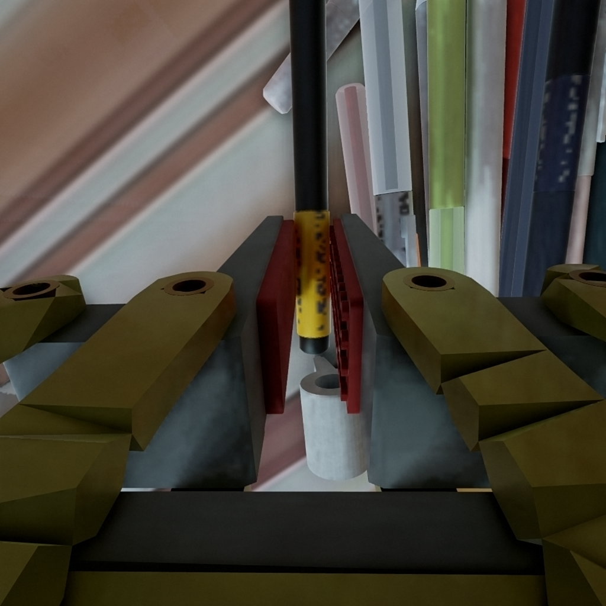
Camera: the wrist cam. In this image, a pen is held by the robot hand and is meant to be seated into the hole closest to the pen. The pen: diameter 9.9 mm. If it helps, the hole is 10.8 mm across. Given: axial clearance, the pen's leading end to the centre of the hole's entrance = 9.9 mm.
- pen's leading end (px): [314, 350]
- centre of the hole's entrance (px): [332, 381]
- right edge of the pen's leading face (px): [329, 350]
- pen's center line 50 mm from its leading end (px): [310, 175]
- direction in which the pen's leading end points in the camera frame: [0.03, 0.98, 0.21]
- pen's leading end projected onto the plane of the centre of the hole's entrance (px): [317, 381]
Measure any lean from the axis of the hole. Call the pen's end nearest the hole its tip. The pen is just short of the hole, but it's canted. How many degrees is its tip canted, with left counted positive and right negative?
+4°
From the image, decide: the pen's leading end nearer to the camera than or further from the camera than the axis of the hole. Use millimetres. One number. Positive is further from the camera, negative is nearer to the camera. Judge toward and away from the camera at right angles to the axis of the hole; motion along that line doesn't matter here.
0.7
